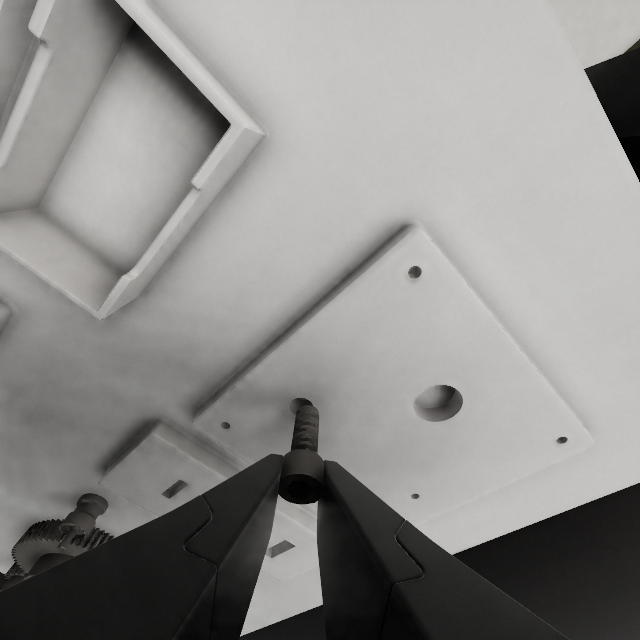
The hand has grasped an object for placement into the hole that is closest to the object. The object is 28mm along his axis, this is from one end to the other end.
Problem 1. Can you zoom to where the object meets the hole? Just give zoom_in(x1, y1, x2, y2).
zoom_in(200, 350, 360, 510)
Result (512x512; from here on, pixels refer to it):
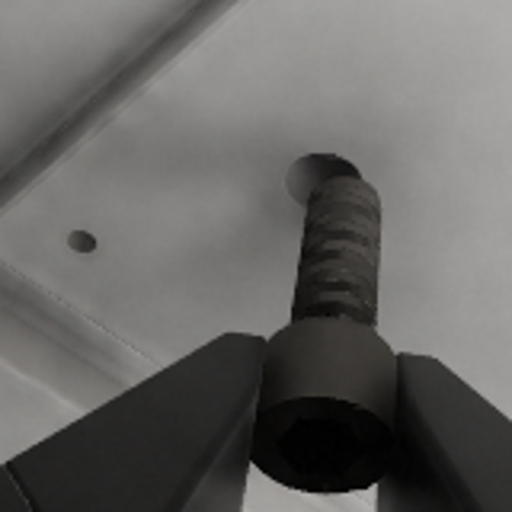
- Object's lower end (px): (344, 205)
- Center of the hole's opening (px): (323, 184)
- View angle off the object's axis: 43°
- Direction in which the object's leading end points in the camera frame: [0.03, -0.44, 0.90]
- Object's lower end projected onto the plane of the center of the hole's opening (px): (349, 169)

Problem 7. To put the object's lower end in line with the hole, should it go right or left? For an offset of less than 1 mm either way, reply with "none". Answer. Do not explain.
Left

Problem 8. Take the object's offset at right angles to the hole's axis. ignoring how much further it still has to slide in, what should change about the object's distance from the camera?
make it farther

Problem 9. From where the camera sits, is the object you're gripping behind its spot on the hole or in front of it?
In front

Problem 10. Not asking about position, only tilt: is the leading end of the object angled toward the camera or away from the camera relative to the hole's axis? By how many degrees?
Away, 1°

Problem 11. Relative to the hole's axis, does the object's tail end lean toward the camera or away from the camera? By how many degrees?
Toward, 1°

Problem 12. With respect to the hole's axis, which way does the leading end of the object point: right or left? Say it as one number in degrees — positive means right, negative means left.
-1
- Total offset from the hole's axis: 3.8 mm
